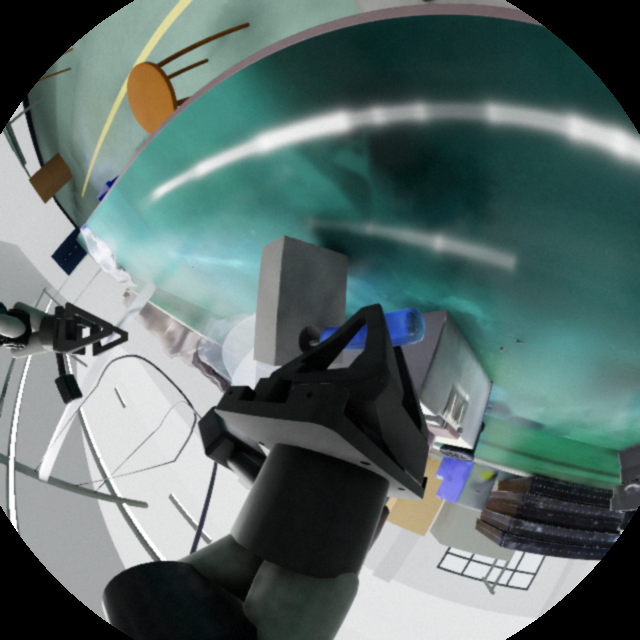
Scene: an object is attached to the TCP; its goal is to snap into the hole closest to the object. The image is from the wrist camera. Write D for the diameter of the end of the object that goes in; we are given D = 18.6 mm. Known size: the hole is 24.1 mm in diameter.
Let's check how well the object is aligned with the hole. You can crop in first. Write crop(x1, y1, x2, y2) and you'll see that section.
crop(290, 300, 390, 400)
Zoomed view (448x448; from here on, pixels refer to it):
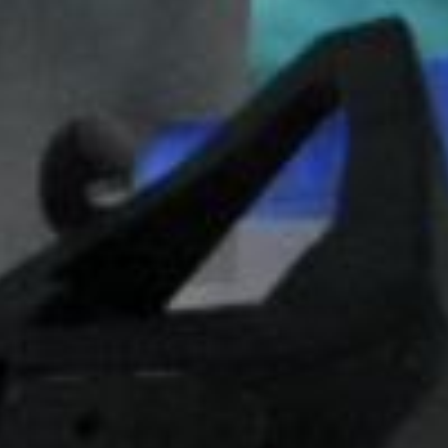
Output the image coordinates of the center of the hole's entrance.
[95, 182]
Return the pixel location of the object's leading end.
[94, 194]
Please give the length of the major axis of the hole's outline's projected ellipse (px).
137 px
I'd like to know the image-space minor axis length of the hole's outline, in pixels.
109 px
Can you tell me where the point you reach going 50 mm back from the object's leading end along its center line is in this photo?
[345, 151]
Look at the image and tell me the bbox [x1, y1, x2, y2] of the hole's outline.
[38, 114, 148, 250]
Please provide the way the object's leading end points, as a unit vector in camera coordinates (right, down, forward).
[-0.76, 0.18, 0.63]
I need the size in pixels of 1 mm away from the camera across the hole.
4.5
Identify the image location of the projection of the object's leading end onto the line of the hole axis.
[104, 183]
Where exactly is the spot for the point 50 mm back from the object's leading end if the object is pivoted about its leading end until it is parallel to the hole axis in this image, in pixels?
[308, 215]
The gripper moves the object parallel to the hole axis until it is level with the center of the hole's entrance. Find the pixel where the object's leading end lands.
[85, 193]
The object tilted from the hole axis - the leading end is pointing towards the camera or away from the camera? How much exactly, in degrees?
towards, 10°
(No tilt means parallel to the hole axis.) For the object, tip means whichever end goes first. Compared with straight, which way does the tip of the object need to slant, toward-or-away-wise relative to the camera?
Away from the camera
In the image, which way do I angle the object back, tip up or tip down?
Tip up
